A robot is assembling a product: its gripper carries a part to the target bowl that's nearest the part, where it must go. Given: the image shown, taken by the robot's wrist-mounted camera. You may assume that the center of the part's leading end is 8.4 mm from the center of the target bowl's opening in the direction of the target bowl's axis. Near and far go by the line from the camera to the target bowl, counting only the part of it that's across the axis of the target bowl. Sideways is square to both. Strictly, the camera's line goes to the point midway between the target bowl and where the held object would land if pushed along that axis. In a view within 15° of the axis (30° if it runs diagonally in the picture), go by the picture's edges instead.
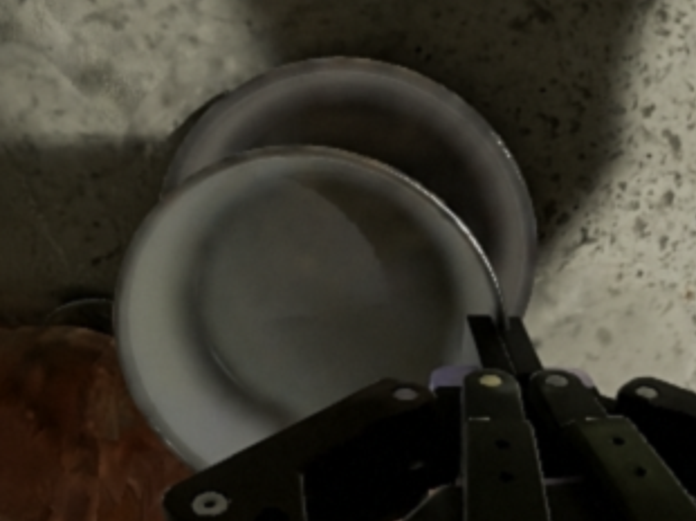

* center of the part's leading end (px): [324, 302]
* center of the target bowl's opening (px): [339, 259]
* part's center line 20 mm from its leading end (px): [314, 324]
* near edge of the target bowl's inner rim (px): [412, 82]
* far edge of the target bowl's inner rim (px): [280, 407]
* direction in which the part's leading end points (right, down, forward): [0.03, -0.25, 0.97]
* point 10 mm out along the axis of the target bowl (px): [335, 269]
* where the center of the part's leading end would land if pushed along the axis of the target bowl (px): [328, 292]
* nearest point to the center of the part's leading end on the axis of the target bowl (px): [335, 267]

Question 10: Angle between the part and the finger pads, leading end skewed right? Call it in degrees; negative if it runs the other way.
2.6

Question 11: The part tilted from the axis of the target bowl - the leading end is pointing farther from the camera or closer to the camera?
farther

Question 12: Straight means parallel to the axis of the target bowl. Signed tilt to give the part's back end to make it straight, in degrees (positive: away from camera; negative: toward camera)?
+1.7°

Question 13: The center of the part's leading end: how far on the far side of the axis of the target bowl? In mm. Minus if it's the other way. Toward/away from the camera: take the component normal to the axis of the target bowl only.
12.7

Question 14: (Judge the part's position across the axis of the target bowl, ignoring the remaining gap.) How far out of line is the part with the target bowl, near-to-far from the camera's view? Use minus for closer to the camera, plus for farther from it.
+12.7 mm
